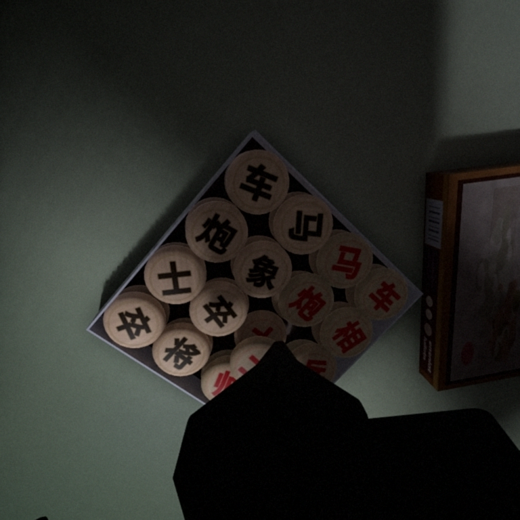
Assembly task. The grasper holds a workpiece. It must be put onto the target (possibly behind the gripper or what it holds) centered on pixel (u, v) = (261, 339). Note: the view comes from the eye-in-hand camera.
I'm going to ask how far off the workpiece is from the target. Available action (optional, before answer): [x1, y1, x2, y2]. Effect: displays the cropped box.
[200, 300, 320, 420]
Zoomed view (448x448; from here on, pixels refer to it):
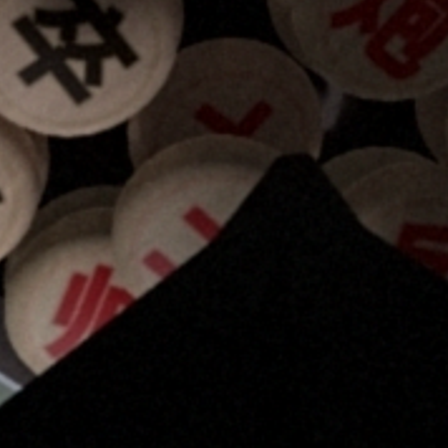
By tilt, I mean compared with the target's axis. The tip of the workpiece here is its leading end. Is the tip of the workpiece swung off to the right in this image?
Yes.
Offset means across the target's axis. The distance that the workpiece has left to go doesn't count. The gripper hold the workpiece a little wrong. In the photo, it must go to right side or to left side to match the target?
Right side
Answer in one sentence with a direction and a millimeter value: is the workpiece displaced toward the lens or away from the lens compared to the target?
It is displaced 5 mm away from the lens.
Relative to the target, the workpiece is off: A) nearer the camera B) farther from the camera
B
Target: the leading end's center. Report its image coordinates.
[217, 216]
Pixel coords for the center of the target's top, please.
[230, 146]
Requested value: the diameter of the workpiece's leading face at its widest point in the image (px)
195
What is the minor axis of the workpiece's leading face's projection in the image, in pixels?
170
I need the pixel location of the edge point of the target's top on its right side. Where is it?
[319, 120]
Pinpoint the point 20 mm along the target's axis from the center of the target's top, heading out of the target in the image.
[254, 229]
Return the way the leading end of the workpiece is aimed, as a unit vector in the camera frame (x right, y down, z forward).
[-0.05, -0.30, 0.95]
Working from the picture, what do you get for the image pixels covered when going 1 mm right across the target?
7.5
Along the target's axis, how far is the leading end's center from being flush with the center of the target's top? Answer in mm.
8 mm
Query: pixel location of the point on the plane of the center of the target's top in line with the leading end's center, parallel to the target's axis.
[208, 183]
